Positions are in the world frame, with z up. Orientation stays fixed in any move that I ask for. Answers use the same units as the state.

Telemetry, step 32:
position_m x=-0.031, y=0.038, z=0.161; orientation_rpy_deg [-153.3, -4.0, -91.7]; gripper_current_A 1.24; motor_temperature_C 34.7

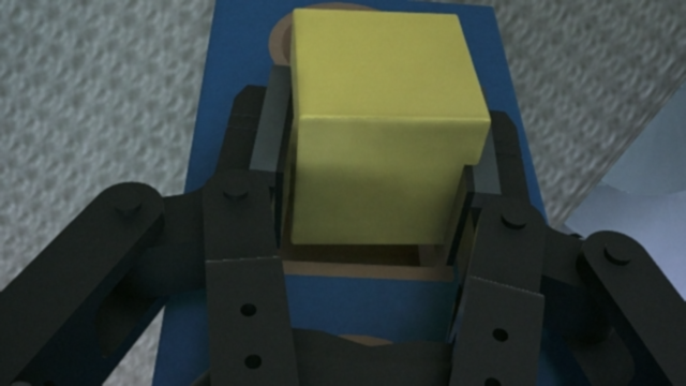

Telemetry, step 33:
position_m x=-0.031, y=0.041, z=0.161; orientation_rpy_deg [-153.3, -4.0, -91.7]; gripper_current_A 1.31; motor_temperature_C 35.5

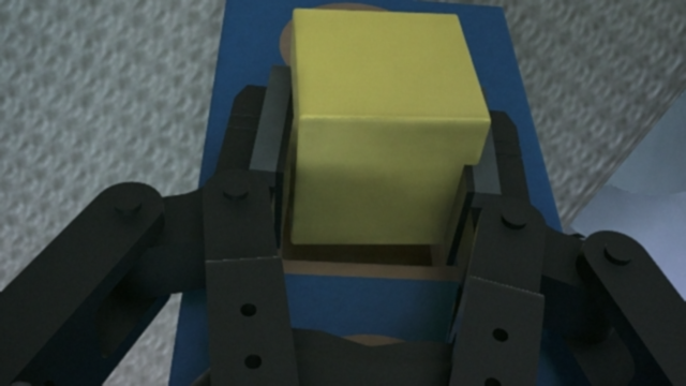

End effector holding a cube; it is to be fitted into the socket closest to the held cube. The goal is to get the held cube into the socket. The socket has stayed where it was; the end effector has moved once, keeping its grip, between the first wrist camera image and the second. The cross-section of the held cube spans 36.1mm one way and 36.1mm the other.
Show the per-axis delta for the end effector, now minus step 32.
x=0.000, y=0.003, z=0.000

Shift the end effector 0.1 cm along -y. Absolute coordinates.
x=-0.031, y=0.040, z=0.161
